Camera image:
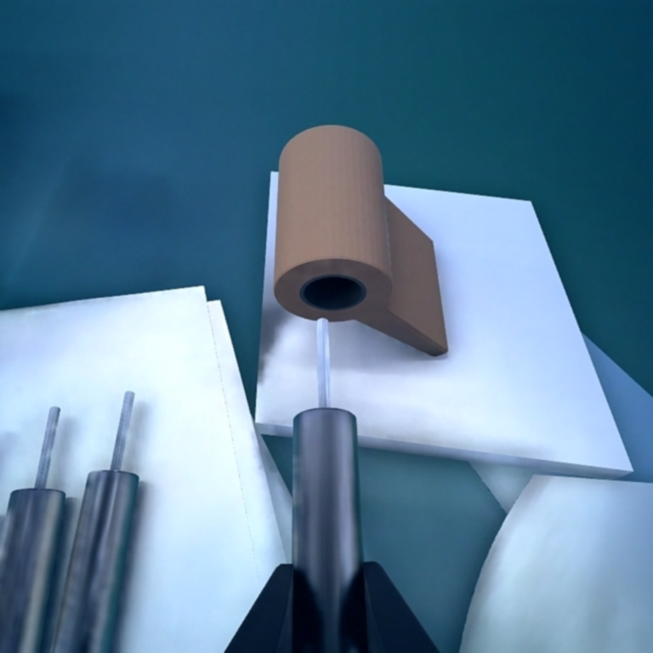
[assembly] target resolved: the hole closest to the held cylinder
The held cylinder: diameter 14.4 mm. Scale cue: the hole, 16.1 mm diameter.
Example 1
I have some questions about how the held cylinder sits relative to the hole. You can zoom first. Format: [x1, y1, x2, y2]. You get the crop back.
[150, 240, 550, 640]
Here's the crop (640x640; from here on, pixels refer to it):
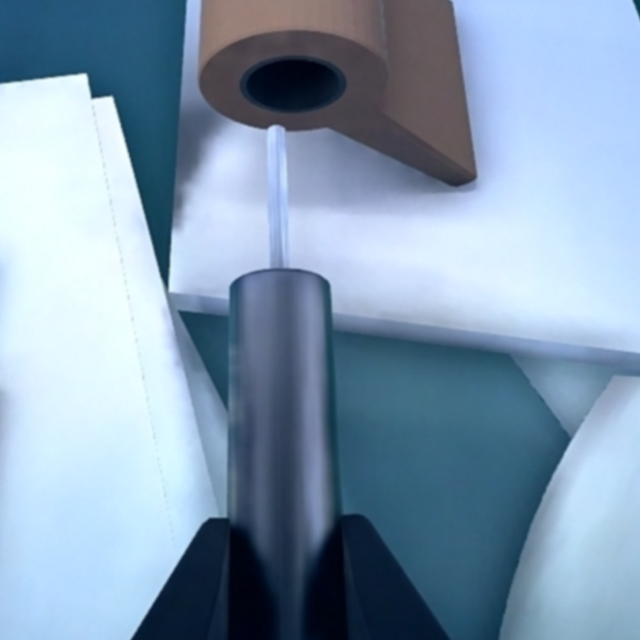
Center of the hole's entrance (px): (293, 85)
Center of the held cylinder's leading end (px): (276, 128)
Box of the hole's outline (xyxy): [246, 59, 340, 109]
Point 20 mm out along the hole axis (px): (295, 191)
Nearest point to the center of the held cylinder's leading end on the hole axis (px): (294, 142)
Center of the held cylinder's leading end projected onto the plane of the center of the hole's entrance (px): (275, 70)

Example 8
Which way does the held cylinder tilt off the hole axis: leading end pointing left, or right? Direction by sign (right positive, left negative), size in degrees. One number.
-1

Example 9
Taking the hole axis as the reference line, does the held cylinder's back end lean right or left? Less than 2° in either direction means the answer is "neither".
neither

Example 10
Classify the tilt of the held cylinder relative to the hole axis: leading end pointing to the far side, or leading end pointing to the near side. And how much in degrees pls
2° to the far side

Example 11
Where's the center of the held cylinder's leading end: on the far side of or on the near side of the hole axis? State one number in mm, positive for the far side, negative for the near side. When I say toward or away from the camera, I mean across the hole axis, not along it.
-5.0

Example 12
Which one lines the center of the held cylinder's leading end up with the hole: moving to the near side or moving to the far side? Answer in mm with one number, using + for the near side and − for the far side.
-5.0

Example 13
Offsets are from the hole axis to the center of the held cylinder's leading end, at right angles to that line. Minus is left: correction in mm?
2.9 mm
